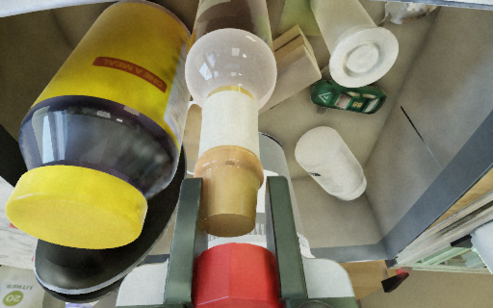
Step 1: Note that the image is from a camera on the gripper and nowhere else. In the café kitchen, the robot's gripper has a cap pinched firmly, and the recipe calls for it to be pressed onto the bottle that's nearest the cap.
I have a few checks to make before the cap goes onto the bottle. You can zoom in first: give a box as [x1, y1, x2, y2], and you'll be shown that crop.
[140, 128, 320, 308]
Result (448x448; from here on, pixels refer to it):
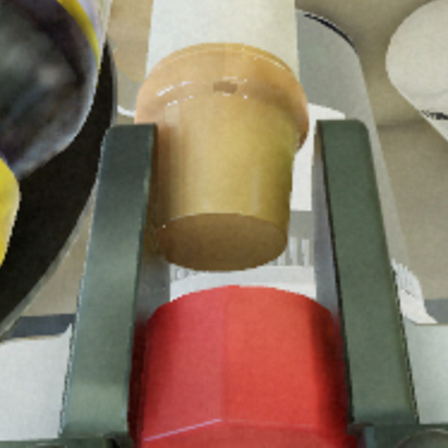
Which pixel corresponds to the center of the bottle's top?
[219, 245]
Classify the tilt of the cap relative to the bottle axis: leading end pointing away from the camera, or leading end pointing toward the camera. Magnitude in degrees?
Away, 8 degrees
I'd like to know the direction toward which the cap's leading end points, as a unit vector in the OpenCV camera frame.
[-0.03, -0.66, 0.75]
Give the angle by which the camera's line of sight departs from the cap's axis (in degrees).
63 degrees
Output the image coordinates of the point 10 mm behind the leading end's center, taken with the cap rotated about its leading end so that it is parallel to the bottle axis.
[241, 426]
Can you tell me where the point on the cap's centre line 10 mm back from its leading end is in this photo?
[242, 422]
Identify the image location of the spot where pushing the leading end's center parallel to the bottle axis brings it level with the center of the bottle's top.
[241, 246]
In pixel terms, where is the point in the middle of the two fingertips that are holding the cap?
[238, 157]
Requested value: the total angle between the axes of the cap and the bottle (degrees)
8 degrees
